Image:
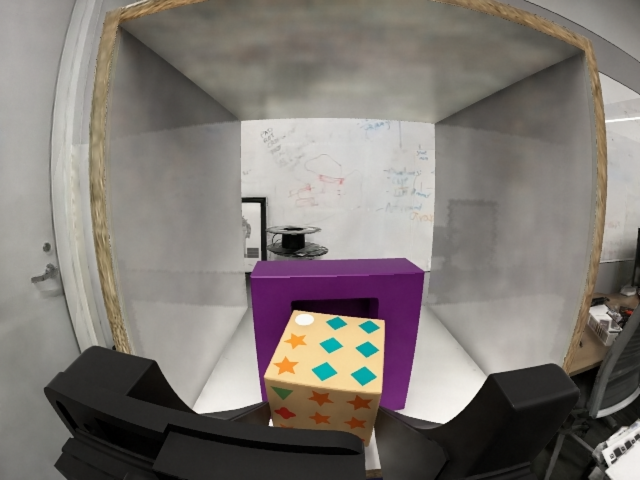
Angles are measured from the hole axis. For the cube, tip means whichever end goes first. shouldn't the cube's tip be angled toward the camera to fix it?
no
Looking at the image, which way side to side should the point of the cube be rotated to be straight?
Left
